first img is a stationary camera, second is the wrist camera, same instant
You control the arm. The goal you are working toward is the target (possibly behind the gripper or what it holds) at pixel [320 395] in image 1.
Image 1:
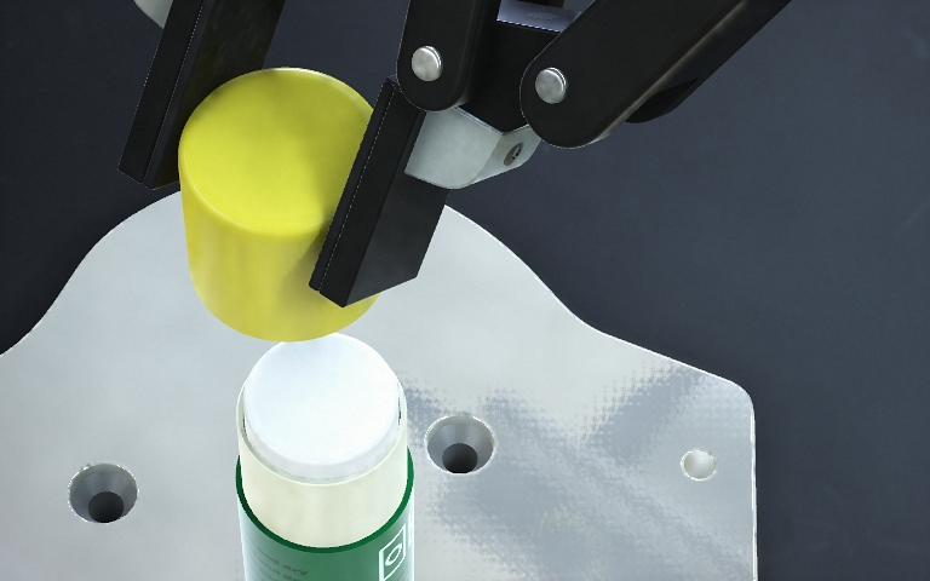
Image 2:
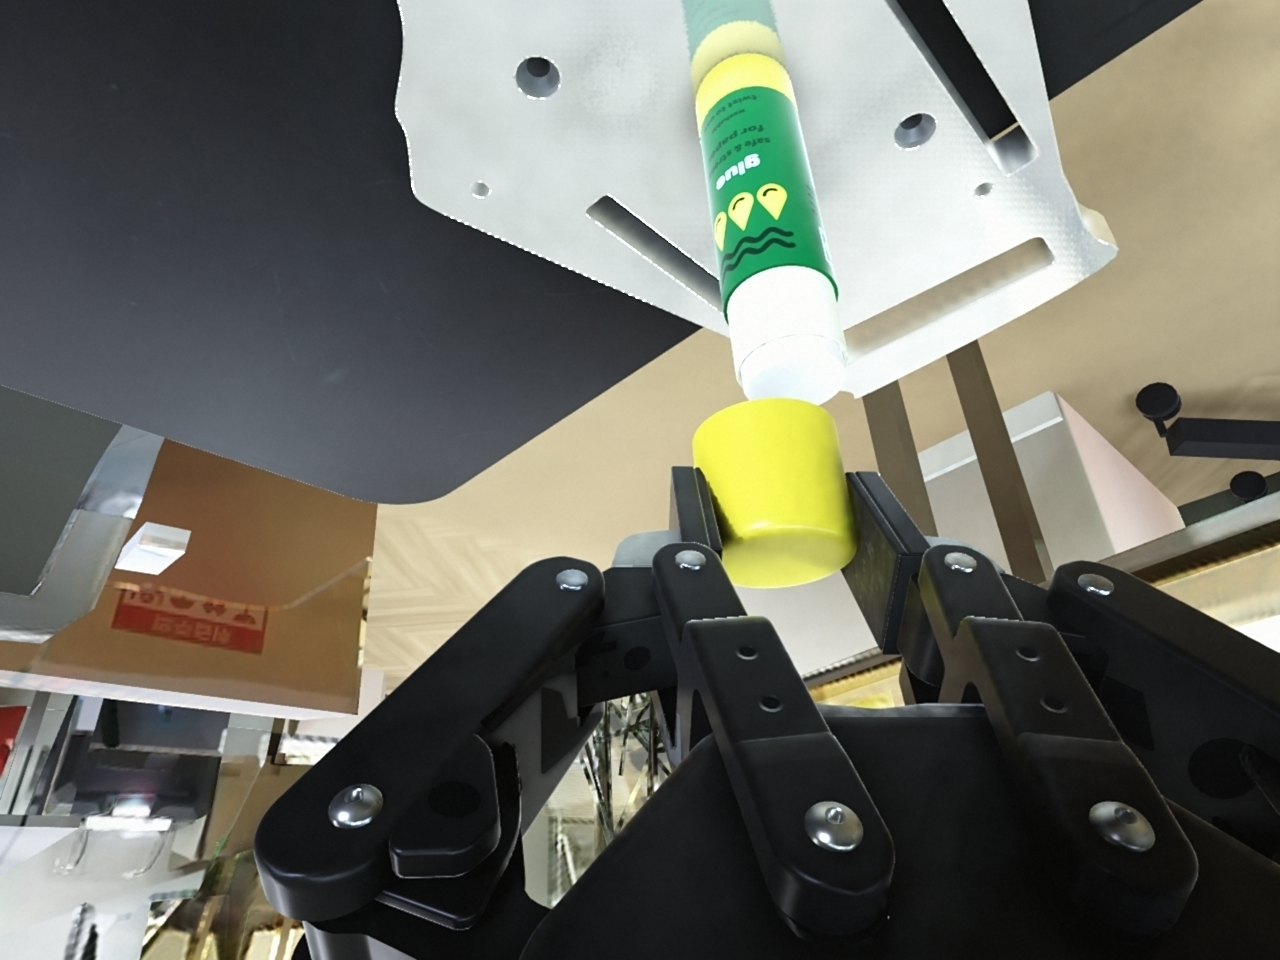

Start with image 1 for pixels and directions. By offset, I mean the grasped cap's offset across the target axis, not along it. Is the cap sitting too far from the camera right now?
Yes
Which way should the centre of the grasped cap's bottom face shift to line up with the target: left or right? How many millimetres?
right, 3.5 mm
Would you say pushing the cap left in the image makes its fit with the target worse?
Yes
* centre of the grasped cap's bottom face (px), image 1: (289,258)
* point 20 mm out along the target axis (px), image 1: (317,327)
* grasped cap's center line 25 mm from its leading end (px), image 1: (283,163)
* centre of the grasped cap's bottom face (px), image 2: (763,438)
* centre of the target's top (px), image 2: (794,385)
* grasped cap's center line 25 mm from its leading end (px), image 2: (777,541)
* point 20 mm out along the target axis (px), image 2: (807,456)
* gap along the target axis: 19.6 mm
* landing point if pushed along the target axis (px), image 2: (752,366)
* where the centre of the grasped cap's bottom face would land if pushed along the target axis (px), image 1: (294,325)
